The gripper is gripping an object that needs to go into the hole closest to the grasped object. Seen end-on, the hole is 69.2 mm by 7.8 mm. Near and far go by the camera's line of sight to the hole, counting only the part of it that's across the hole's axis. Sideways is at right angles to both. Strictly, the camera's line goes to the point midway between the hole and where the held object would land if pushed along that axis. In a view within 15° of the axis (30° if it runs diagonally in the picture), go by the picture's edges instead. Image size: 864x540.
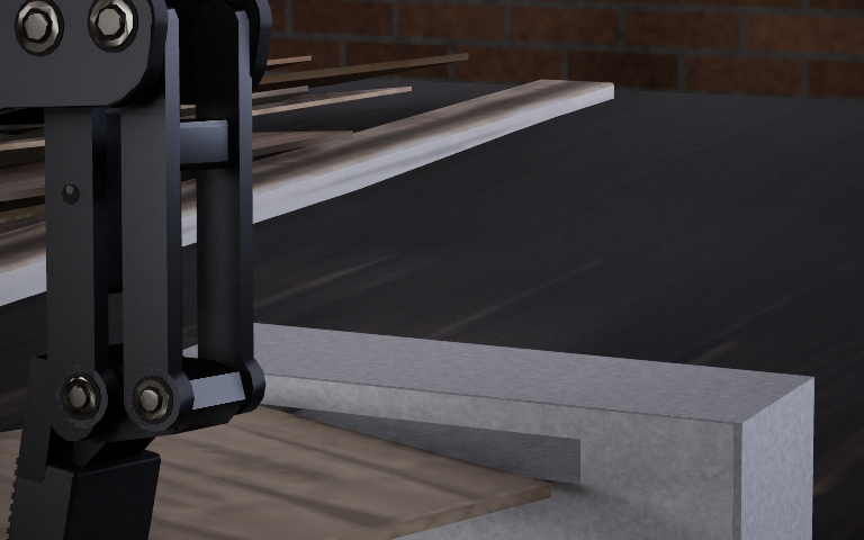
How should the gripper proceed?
Tilt the object's rear end 7 degrees down in the image and 4 degrees farther from the camera, pivoting on its leading end. Twist it 8 degrees counterclockwise, as seen from its rear end. Then guide it straight in.
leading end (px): (386, 446)
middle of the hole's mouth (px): (399, 440)
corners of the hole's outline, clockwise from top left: (228, 400), (580, 439), (580, 484), (229, 442)
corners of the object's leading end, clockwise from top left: (231, 398), (553, 483), (550, 497), (229, 411)
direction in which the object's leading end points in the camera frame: [0.45, -0.04, 0.89]
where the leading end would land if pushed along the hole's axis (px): (400, 439)
